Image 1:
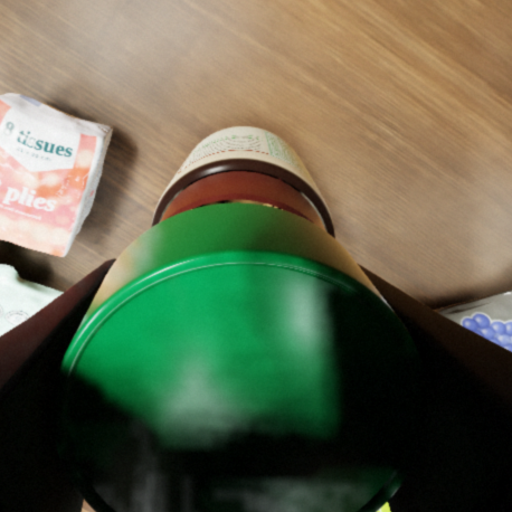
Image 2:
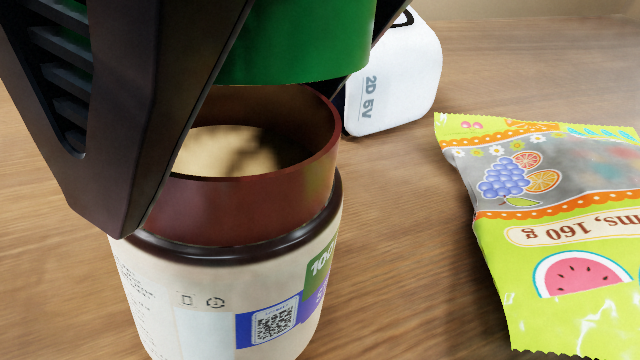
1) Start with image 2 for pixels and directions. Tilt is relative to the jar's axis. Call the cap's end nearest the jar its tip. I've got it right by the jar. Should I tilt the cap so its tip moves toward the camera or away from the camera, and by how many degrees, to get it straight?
Tip away from the camera, 7.7°
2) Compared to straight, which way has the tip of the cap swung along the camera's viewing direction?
Toward the camera
